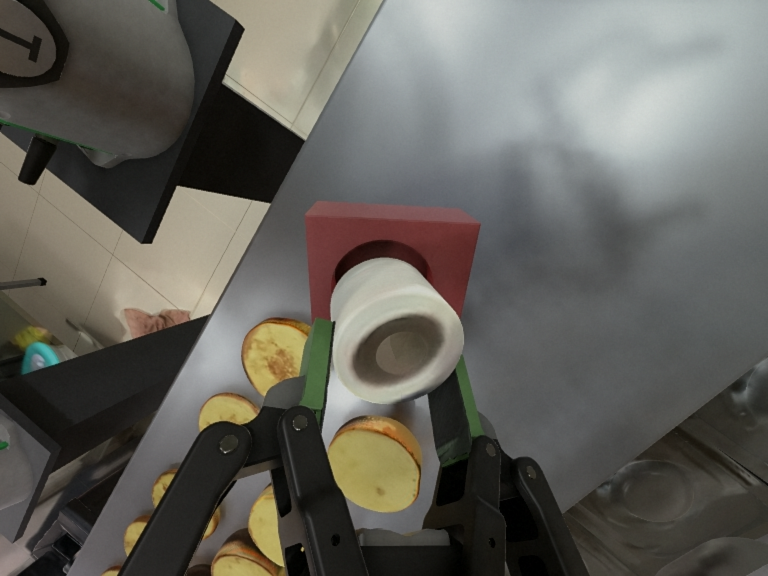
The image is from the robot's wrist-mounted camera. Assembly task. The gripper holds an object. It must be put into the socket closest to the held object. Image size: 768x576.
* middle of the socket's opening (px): (382, 289)
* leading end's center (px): (381, 305)
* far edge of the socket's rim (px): (386, 331)
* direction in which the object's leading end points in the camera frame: [-0.19, -0.39, 0.90]
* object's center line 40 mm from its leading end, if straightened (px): (384, 350)
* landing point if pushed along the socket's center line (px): (380, 298)
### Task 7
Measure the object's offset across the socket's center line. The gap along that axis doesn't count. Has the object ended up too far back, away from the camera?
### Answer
Yes
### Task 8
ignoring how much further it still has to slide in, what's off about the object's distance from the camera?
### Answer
it's too far
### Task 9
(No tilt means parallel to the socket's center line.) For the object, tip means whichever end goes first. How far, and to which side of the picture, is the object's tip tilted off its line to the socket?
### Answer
9° to the left
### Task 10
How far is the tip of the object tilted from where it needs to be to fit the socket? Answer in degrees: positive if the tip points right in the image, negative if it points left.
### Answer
-9°
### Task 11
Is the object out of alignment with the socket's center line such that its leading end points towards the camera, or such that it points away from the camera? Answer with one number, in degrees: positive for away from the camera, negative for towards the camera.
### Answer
3
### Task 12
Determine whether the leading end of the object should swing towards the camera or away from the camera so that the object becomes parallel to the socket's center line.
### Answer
towards
